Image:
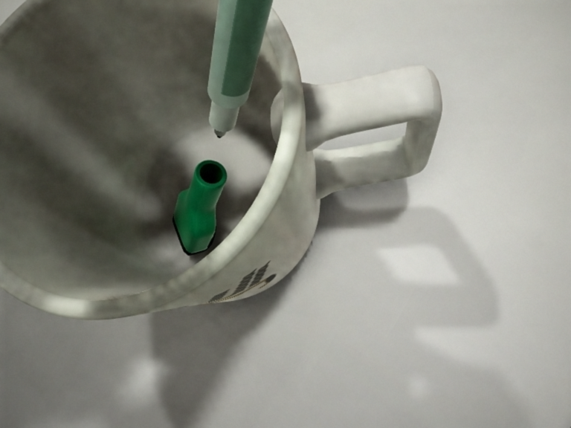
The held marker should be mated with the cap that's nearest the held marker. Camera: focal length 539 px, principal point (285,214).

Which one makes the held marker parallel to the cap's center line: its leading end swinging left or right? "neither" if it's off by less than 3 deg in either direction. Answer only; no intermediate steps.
left

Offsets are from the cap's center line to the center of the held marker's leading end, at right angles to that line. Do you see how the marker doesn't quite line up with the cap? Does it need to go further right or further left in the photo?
It needs to go further right.

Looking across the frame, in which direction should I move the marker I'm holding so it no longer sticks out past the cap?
To the right.

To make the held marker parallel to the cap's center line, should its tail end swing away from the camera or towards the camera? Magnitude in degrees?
4 deg away

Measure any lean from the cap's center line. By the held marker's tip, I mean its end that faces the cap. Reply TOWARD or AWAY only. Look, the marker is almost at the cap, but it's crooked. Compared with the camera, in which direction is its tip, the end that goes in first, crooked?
AWAY

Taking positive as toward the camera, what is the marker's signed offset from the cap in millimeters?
+1.1 mm

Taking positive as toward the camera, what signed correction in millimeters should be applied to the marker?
-1.1 mm

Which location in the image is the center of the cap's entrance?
(211,173)

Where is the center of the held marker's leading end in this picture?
(219,137)

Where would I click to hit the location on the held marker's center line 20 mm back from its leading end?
(227,94)

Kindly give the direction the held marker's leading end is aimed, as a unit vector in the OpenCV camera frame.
[-0.21, 0.38, 0.90]

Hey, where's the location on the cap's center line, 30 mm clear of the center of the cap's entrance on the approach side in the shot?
(231,117)

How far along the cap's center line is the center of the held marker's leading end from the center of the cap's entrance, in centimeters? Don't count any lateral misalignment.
2.14 cm

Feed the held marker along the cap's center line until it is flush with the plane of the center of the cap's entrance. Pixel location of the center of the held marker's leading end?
(206,175)

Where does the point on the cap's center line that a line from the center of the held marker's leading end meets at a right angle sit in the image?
(224,135)
